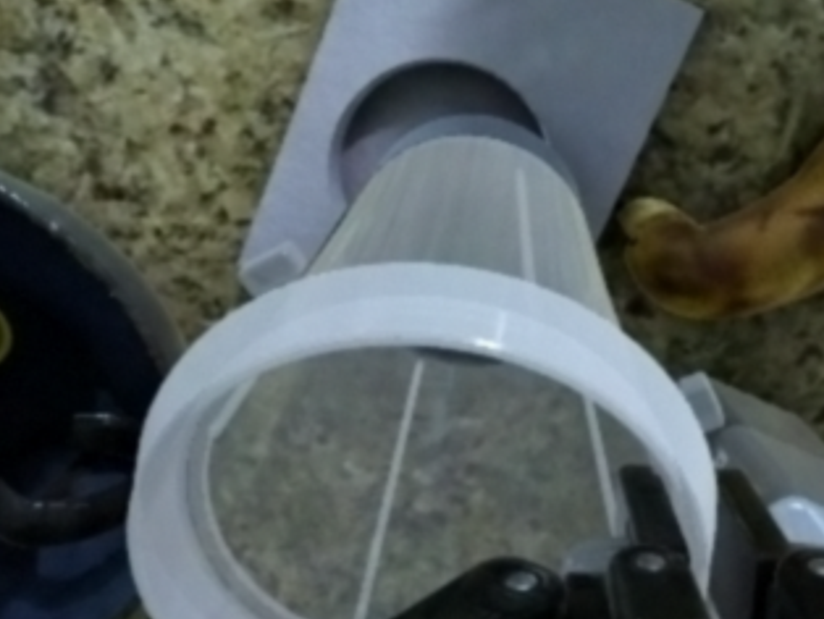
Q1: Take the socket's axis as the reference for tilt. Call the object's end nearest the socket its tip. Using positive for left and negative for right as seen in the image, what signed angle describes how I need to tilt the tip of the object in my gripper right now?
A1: 2°
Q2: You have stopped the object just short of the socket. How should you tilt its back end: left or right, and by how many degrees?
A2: Right, 2°
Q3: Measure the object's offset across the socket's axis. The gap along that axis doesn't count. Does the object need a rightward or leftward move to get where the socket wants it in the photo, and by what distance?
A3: Leftward, 11.1 mm
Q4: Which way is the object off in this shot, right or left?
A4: It's off to the right.
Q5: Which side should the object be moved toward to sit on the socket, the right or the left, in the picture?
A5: left
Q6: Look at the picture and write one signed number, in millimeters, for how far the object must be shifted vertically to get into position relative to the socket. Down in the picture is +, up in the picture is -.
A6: -13.2 mm
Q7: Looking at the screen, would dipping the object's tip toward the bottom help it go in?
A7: Yes
